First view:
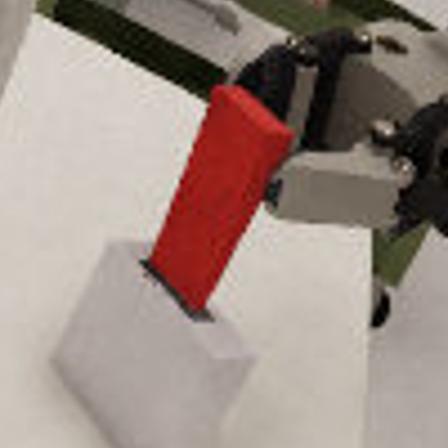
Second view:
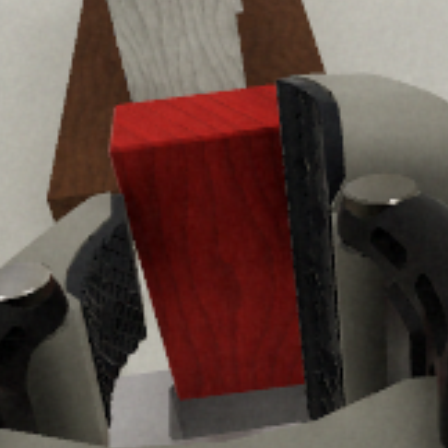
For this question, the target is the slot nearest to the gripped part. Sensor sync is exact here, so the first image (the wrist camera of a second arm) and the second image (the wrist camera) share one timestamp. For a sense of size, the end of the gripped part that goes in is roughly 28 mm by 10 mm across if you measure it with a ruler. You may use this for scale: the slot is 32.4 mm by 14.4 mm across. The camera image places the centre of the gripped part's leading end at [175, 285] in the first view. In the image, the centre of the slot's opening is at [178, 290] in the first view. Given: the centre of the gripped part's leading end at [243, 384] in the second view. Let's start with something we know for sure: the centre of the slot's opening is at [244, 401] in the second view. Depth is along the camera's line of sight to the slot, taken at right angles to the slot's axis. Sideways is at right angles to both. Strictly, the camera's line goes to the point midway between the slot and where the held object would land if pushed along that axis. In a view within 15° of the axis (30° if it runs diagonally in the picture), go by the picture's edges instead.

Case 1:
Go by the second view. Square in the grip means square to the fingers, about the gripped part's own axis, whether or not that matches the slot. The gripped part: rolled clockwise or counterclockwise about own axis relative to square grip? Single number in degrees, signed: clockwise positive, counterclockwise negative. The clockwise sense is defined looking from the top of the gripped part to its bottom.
1
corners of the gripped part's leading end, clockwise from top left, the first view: [146, 259], [156, 259], [204, 311], [193, 311]
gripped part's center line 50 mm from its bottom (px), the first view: [233, 157]
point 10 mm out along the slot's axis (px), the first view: [190, 266]
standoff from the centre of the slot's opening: 2.0 mm
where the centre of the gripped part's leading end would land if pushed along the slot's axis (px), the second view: [244, 390]
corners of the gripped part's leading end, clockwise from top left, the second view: [178, 383], [306, 366], [310, 386], [178, 403]
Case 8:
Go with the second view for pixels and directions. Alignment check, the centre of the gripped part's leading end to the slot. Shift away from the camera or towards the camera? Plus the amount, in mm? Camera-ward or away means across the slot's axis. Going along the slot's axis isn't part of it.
towards, 2.7 mm
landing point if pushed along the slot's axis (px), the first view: [172, 289]
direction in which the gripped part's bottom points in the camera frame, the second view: [0.11, 0.80, 0.60]
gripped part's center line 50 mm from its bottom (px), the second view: [211, 201]
